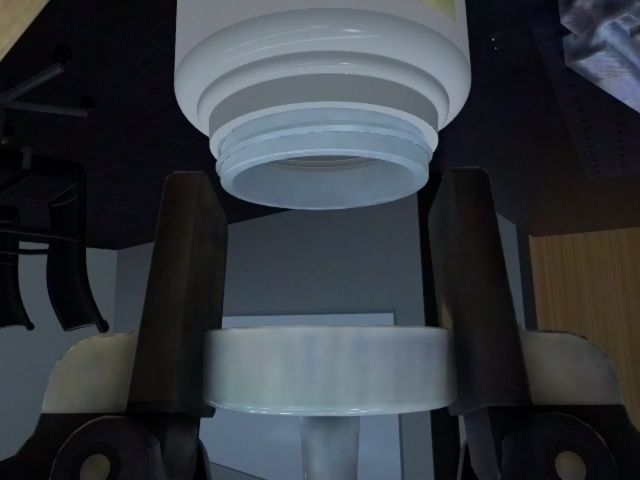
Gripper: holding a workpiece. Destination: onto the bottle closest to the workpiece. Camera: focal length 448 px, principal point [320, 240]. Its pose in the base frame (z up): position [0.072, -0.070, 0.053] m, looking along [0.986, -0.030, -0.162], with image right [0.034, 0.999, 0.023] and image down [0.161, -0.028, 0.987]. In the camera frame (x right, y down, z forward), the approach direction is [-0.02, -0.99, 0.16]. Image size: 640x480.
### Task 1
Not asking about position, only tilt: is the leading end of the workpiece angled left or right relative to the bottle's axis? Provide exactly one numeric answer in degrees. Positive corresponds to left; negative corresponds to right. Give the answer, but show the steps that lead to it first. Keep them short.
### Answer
Leading end at [328, 331]
20 mm back along its center line: [330, 463]
If it were straight, that would be at [331, 460]
The difference has a component of 2.0 px left
At about 6.38 px/mm, that's 2.0 / 6.38 = 0.3 mm
Its rear end leans asin(0.3 / 20) = 1° that way, so its leading end points right
So: -1
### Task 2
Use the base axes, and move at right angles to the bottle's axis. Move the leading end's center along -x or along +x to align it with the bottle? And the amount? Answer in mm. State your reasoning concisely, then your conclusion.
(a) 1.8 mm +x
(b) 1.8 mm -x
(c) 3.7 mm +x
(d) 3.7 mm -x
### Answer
Move right ≈ -0.1 mm, along [0.02, 1.00, 0.00]
Move farther from the camera ≈ -3.7 mm, along [1.00, -0.02, 0.00]
x: -0.1 × 0.02 + -3.7 × 1.0 = -3.7 mm
So: d
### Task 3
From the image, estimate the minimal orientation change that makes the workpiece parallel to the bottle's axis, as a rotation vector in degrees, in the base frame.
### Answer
[-1, 5, 0]
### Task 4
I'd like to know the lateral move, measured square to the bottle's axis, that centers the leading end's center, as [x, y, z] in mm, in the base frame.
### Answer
[-3.7, 0.0, 0.0]
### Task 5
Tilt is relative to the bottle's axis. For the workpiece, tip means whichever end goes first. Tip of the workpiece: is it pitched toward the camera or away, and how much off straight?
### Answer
Away, 5°
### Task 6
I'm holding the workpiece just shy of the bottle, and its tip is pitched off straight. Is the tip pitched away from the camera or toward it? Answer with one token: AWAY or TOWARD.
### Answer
AWAY
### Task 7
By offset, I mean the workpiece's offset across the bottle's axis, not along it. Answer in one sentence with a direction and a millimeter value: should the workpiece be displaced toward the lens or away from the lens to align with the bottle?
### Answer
It should be displaced 3.7 mm toward the lens.
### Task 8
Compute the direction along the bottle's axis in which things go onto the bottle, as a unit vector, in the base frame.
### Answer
[0.00, 0.00, -1.00]
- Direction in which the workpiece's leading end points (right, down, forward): [-0.01, -0.97, 0.24]
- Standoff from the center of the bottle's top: 23.7 mm
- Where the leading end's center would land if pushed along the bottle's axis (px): [325, 193]
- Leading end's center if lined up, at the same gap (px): [328, 332]
